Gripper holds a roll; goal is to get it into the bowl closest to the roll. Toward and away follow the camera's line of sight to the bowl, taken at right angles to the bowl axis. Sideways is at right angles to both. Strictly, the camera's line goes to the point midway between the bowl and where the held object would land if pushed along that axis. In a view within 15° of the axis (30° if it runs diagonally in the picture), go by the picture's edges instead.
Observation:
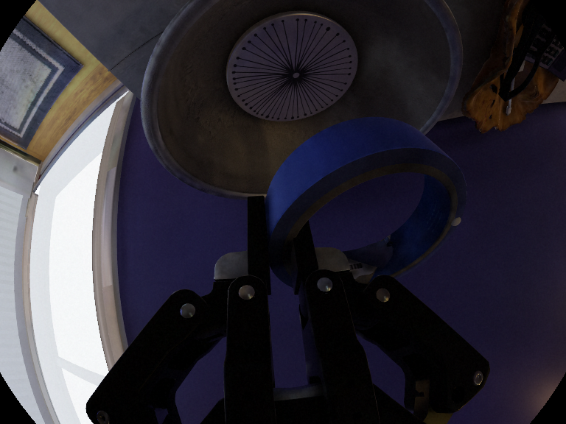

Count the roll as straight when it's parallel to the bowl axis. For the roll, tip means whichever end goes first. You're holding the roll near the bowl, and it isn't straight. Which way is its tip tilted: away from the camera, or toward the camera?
away

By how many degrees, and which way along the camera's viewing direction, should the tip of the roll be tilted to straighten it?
27° toward the camera

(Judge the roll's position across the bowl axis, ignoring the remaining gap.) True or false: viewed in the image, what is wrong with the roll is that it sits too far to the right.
True

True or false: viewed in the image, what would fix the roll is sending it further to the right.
False
